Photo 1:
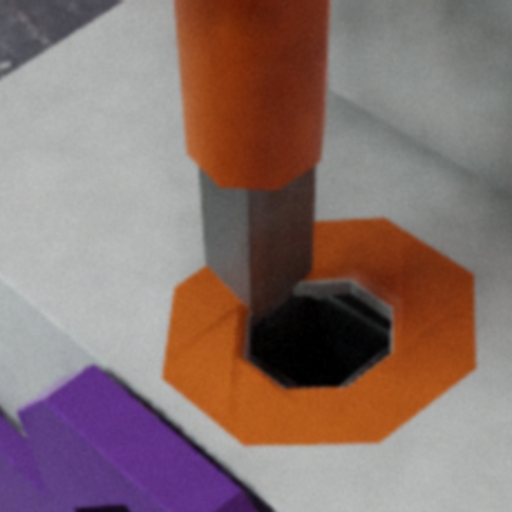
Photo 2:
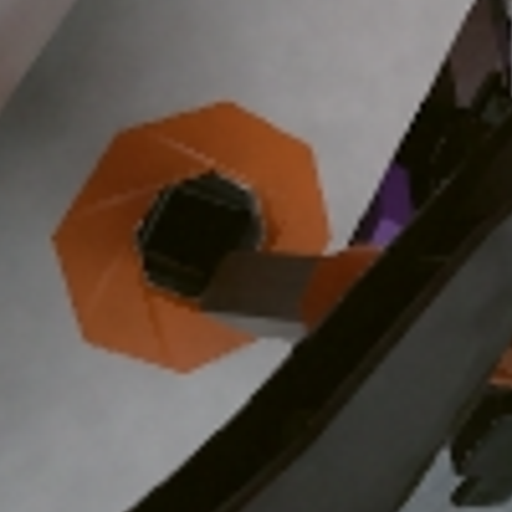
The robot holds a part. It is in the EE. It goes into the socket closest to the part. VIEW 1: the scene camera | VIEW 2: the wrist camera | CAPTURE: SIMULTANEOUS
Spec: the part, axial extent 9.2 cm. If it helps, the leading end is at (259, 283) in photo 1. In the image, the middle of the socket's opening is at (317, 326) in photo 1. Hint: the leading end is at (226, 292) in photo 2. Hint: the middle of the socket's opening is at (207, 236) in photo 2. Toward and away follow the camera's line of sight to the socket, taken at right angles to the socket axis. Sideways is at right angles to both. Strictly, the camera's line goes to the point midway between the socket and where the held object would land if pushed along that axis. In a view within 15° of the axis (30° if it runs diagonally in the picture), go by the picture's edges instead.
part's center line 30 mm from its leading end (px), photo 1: (255, 74)
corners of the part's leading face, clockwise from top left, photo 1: (213, 280), (264, 245), (305, 286), (253, 321)
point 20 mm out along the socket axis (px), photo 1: (302, 178)
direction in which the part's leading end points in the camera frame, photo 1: [0.10, 0.44, 0.89]
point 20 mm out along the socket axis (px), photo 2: (290, 269)
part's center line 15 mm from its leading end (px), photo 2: (306, 299)
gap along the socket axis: 5.2 mm
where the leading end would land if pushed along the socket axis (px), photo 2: (206, 283)
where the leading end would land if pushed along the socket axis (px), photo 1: (264, 318)

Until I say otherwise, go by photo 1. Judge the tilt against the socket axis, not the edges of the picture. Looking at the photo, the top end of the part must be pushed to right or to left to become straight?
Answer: left

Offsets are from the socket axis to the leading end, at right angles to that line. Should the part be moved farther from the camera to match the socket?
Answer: No

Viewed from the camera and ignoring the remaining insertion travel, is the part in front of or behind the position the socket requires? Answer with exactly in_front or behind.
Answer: behind

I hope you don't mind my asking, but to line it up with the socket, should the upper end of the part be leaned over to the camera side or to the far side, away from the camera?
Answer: Far side

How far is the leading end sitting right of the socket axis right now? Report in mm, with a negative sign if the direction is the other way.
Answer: -5.5
